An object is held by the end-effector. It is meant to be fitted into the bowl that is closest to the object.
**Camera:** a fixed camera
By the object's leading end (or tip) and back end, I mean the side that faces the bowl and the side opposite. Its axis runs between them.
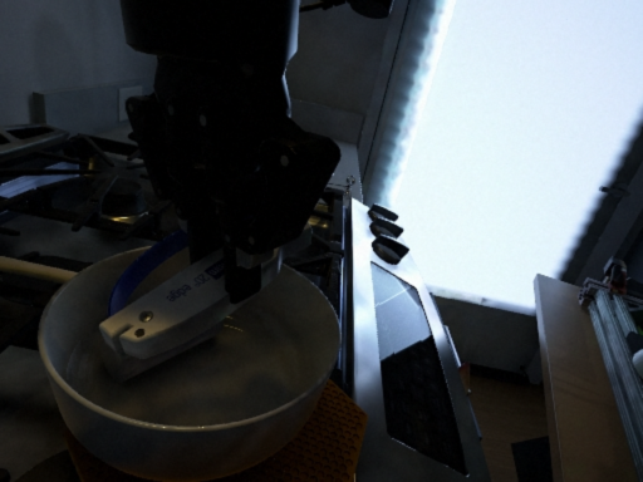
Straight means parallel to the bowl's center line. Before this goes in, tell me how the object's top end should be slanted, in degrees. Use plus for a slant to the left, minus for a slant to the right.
-9°
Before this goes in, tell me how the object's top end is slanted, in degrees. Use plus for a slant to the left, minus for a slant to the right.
+9°
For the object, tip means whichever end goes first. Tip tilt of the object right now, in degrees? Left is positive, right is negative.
-9°
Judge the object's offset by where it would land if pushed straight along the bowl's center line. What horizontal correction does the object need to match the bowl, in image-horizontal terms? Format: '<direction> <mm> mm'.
left 3.2 mm
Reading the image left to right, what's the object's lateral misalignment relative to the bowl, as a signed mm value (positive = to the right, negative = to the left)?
+3.2 mm
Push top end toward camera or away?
away
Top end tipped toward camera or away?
toward
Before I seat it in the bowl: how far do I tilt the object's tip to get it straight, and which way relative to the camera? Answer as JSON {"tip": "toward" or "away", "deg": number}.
{"tip": "toward", "deg": 15}
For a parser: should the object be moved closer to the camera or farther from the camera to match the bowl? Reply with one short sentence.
It should be moved closer to the camera.
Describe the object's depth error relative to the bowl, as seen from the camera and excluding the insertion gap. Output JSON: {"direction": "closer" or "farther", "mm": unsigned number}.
{"direction": "farther", "mm": 8.0}
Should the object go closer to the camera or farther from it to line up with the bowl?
Closer
